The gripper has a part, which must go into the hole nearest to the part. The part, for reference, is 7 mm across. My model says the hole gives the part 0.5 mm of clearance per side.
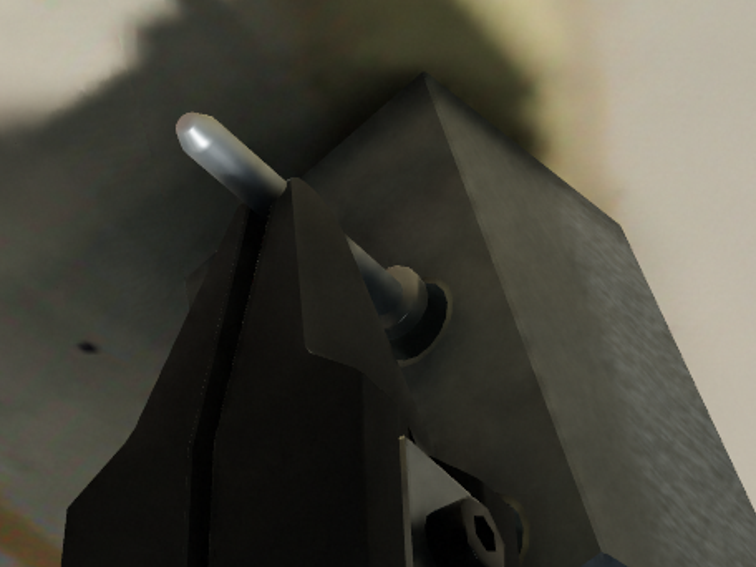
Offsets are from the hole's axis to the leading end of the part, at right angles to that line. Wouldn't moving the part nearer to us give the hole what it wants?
No
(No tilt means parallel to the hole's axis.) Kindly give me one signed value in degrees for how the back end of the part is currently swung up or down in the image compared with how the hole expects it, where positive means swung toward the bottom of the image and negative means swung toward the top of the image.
-6°
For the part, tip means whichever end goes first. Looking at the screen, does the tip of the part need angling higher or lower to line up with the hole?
Higher
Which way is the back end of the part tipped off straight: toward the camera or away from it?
The back end is tipped toward the camera.
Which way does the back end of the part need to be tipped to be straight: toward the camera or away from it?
The back end needs to be tipped away from the camera.
